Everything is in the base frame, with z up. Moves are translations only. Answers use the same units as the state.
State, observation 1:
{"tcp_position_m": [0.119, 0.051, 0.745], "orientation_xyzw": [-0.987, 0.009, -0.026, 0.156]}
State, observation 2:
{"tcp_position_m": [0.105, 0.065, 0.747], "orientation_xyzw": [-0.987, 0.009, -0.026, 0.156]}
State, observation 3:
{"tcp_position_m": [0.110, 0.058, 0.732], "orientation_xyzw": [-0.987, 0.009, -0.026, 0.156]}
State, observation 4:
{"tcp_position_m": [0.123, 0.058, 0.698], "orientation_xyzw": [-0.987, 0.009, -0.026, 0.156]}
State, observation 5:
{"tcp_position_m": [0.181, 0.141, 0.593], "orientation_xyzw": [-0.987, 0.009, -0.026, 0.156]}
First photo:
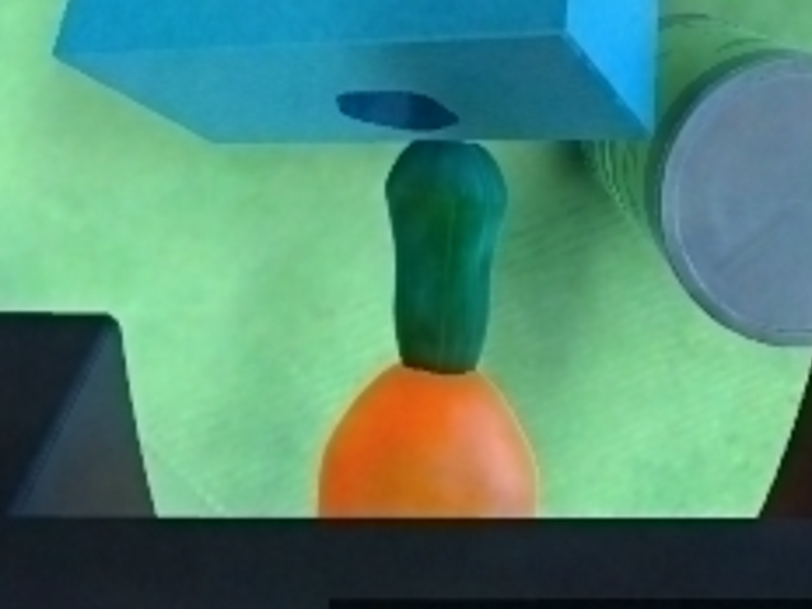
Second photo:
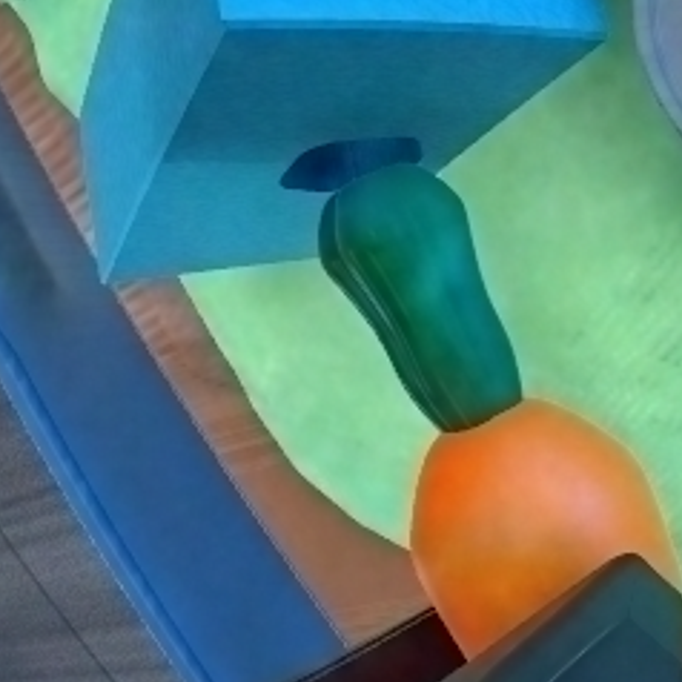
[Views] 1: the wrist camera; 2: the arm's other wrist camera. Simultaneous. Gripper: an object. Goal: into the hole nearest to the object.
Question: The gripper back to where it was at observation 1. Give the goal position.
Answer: [0.119, 0.051, 0.745]
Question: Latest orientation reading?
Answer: [-0.987, 0.009, -0.026, 0.156]
